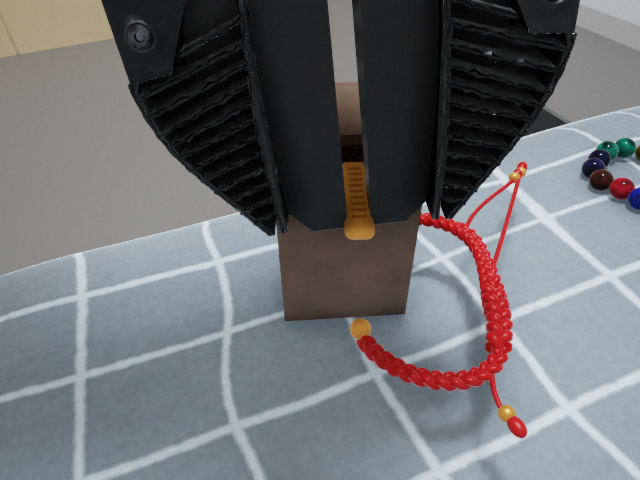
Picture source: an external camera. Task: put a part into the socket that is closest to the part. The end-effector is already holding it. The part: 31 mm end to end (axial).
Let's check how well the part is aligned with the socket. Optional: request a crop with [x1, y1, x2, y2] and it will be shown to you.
[290, 120, 410, 240]
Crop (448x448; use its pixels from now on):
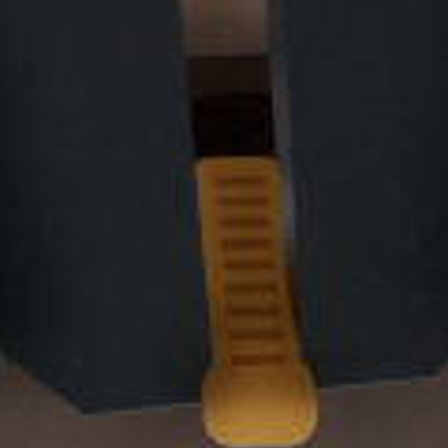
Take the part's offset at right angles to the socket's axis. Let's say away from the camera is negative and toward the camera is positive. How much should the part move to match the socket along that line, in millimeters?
+2 mm
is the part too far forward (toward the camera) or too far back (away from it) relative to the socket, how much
too far back, 2 mm
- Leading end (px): (234, 169)
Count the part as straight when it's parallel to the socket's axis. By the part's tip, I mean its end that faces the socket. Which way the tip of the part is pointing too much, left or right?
It points too much to the right.
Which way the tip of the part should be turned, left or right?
It should be turned to the left.
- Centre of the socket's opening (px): (231, 124)
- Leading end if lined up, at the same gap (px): (235, 143)
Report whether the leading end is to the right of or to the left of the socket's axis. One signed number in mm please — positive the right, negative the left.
0
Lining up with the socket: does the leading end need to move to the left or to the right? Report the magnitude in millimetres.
0 mm
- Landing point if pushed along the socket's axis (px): (230, 151)
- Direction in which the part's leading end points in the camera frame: [-0.01, -0.66, 0.75]
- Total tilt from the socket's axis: 3.5 degrees
